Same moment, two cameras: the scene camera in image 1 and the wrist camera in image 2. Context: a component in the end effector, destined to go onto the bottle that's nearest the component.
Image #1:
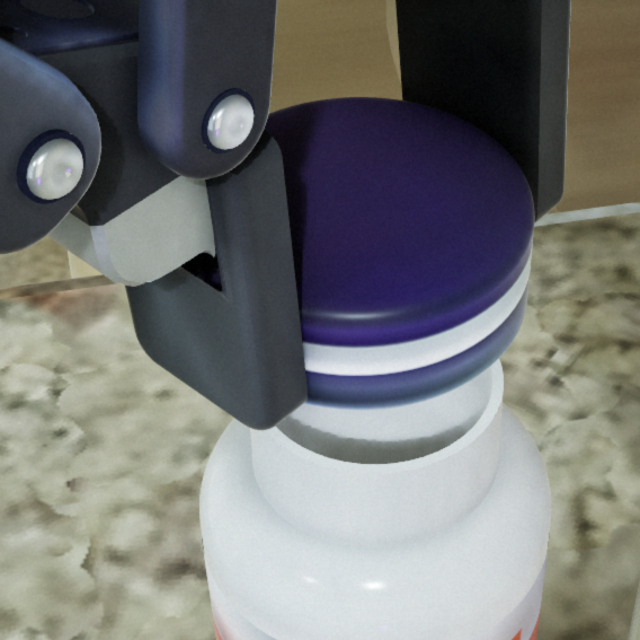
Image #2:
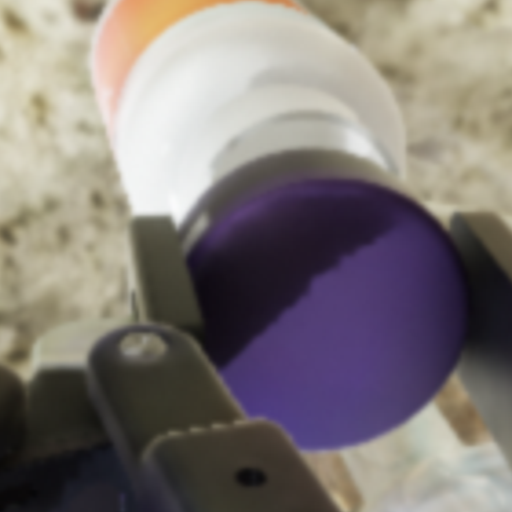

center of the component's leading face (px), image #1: (361,291)
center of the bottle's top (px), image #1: (375,376)
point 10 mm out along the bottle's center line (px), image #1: (374,320)
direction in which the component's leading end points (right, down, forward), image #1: [-0.02, 0.67, 0.74]
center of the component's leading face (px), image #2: (301,277)
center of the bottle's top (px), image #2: (299,212)
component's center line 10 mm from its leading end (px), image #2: (317,309)
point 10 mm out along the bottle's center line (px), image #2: (316,237)
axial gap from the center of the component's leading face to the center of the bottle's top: 19 mm
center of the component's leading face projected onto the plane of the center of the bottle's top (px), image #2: (271,227)
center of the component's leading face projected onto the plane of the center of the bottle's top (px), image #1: (363,402)

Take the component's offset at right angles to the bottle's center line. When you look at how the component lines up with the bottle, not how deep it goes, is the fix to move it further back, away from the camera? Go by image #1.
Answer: Yes

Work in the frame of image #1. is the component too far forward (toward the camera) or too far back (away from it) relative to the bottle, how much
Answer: too far forward, 5 mm

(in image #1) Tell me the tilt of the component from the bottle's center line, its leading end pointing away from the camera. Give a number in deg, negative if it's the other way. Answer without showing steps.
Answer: +1

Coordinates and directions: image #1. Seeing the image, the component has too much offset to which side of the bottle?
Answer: The left

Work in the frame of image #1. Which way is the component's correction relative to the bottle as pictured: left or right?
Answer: Right
